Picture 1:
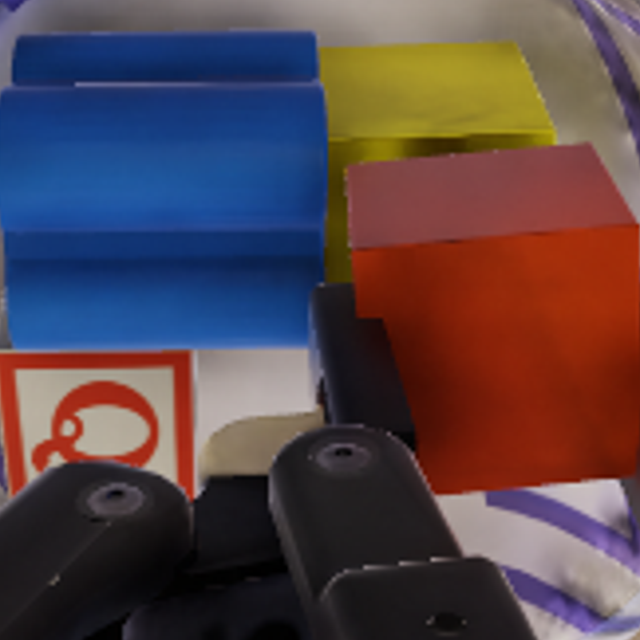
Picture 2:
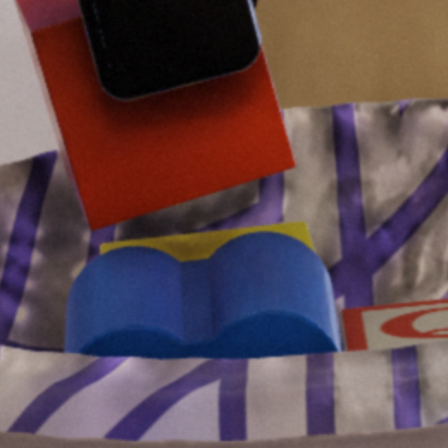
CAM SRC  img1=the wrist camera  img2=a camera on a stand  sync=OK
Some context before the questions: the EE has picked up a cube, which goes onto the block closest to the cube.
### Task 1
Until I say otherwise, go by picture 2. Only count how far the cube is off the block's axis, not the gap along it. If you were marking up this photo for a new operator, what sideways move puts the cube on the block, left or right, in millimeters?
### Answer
Right, 3 mm

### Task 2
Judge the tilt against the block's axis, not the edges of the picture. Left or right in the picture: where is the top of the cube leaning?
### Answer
Left

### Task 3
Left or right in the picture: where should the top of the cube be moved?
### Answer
Right

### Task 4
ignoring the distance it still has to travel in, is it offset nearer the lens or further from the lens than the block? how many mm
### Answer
further from the lens, 3 mm

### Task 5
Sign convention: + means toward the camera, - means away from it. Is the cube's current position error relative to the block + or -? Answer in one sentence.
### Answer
The error is -.

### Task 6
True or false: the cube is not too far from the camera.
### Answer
False

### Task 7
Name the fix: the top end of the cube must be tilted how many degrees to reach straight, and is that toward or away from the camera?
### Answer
3 degrees away from the camera

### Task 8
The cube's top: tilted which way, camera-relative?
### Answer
Toward the camera.
